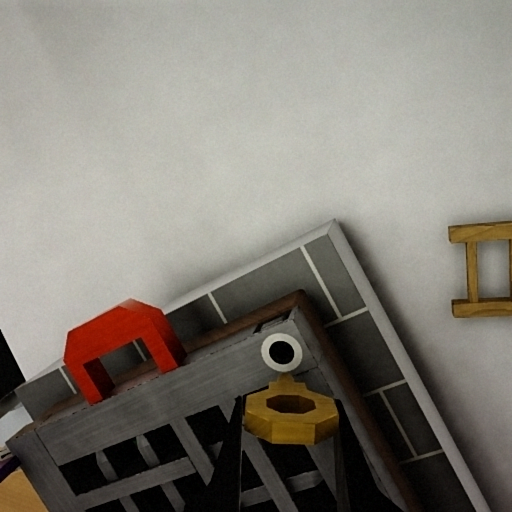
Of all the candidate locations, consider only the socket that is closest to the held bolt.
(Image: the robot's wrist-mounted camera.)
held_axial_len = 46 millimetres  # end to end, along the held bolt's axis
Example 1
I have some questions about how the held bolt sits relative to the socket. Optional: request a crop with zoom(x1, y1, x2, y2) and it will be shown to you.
zoom(220, 320, 360, 460)
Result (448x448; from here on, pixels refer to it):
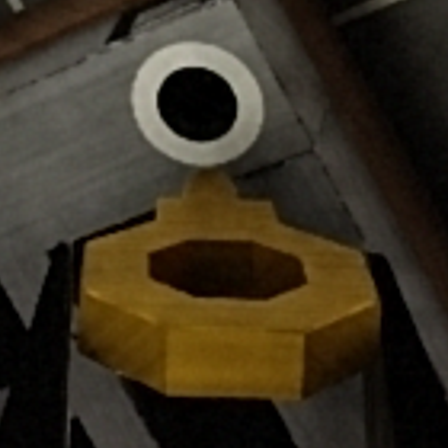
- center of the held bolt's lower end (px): [207, 184]
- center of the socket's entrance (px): [197, 104]
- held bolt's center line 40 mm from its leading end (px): [230, 335]
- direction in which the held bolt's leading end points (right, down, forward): [0.01, -0.06, 1.00]
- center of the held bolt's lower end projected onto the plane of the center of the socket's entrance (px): [213, 170]
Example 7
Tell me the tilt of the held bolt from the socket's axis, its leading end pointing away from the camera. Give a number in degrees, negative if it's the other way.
+15
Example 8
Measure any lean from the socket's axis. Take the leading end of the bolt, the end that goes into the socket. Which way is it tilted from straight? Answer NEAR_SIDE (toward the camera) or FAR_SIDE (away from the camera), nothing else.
FAR_SIDE
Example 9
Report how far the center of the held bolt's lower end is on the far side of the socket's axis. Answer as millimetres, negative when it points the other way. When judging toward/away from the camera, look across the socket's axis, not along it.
+6.9
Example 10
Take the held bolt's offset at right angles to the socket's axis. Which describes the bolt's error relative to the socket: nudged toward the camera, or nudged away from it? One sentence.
It's nudged away from the camera.
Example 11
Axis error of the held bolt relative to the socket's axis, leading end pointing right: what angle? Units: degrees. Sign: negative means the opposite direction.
-9
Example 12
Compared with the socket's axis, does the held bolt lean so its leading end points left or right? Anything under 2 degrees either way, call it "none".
left
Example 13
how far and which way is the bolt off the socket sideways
4.5 mm right
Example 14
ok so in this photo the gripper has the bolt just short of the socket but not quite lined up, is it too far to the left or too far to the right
too far to the right
